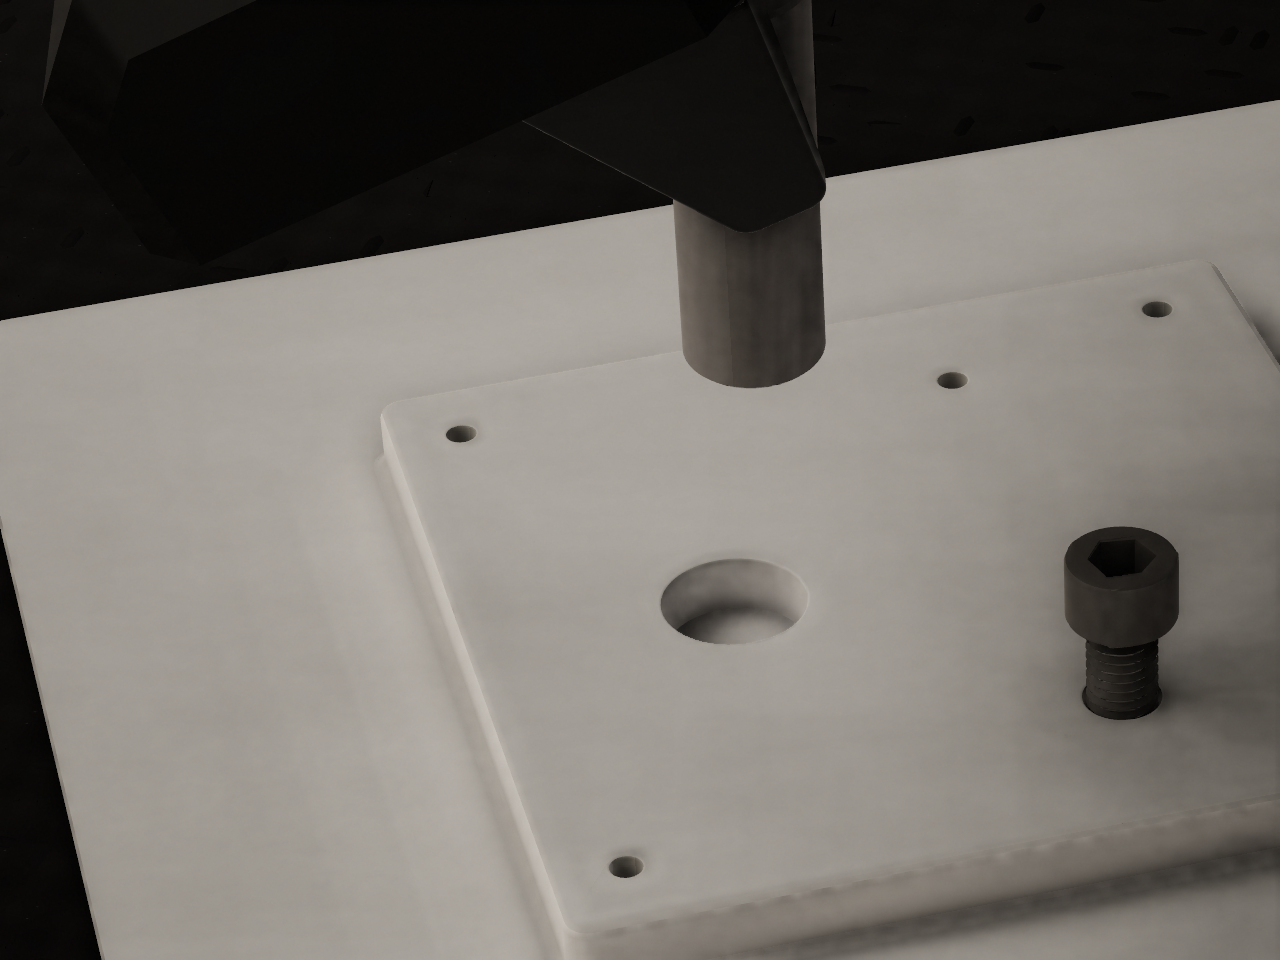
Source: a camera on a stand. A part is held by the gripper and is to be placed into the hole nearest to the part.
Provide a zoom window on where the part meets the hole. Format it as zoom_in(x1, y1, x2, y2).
zoom_in(490, 140, 1140, 790)
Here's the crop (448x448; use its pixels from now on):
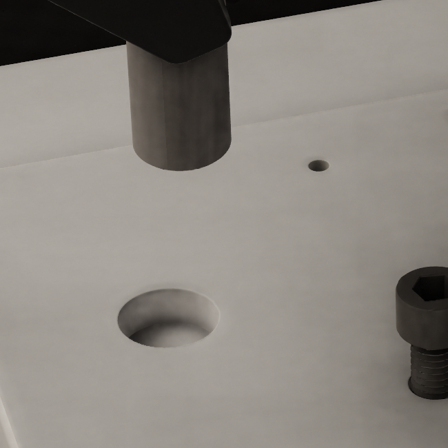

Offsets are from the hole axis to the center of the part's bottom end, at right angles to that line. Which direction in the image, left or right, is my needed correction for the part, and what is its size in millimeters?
Left, 3.9 mm

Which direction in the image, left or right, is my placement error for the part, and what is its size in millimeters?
Right, 3.9 mm
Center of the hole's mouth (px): [168, 317]
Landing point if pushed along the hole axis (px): [192, 337]
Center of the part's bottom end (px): [182, 143]
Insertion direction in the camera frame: [0.06, 0.83, 0.56]
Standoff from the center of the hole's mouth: 39.2 mm
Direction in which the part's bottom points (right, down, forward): [0.06, 0.78, 0.62]
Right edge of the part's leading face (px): [231, 140]

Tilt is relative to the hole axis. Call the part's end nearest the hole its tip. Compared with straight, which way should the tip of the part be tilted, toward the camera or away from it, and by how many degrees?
Toward the camera, 5°

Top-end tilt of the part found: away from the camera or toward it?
The top end is tilted 5° toward the camera.

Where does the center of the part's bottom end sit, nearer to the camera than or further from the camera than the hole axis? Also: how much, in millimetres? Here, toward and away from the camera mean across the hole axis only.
6.4 mm nearer
